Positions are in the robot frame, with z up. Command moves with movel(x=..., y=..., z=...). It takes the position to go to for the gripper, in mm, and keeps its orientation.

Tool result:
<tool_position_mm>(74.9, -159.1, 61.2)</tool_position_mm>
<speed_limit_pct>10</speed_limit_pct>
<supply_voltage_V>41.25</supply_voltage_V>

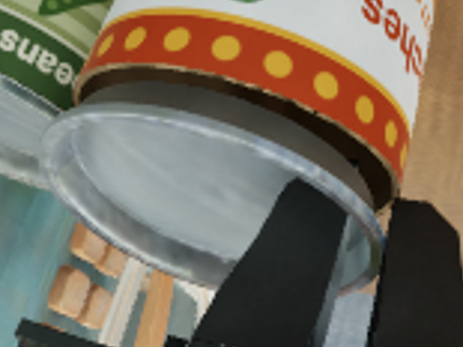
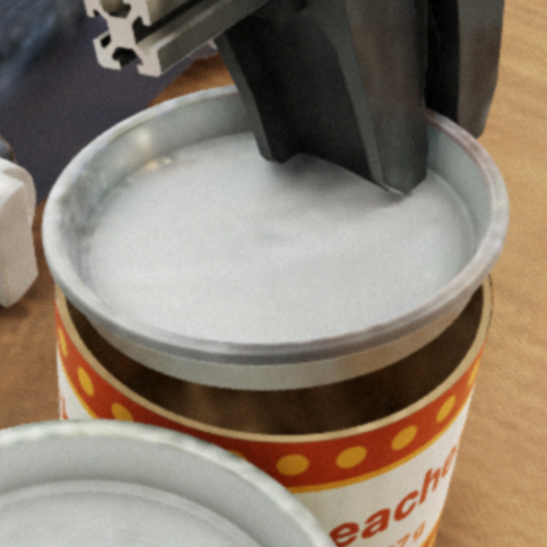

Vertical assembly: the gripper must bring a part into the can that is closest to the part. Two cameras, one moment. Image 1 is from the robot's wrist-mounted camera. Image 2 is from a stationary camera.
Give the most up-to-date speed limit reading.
10%
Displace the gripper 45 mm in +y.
movel(x=74.9, y=-114.1, z=61.2)
